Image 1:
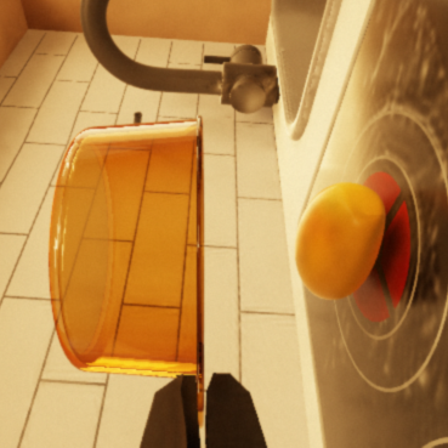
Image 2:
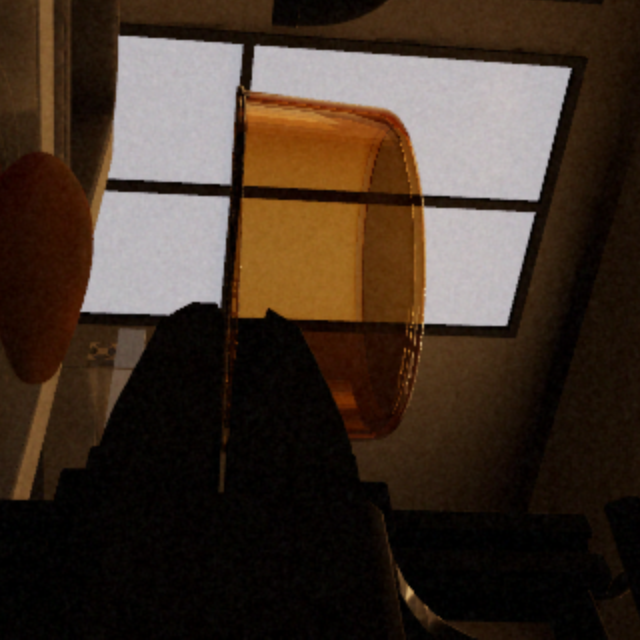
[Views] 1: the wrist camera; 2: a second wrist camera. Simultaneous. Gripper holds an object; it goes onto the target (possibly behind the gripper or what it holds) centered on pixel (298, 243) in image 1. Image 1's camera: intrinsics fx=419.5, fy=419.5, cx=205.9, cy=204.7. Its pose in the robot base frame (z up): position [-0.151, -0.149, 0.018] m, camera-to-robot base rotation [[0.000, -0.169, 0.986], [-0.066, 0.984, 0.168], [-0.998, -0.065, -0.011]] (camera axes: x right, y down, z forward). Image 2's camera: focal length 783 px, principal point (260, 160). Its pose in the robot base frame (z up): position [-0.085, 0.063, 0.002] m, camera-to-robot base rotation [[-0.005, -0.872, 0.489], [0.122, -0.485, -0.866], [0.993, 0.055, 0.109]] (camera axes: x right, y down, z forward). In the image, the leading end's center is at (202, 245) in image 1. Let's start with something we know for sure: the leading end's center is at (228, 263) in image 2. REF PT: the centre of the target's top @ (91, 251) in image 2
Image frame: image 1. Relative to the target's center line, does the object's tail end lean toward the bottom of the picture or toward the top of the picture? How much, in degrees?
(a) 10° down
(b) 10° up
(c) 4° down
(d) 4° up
c
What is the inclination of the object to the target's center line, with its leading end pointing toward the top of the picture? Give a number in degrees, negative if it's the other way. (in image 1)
4
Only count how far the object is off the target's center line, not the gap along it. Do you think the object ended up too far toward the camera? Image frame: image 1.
Yes
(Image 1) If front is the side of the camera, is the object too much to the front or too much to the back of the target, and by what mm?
Too much to the front, 1.9 mm.
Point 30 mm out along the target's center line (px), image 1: (210, 237)
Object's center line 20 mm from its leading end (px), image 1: (142, 245)
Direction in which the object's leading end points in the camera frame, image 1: [1.00, 0.00, 0.02]
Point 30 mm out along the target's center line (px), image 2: (217, 256)
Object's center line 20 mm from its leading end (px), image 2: (312, 266)
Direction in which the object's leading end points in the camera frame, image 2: [-1.00, -0.04, -0.04]
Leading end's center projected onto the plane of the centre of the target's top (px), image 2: (90, 257)
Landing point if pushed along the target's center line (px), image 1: (299, 251)
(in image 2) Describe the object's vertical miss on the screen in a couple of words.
Too far down
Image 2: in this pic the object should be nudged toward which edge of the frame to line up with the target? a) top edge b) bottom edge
a
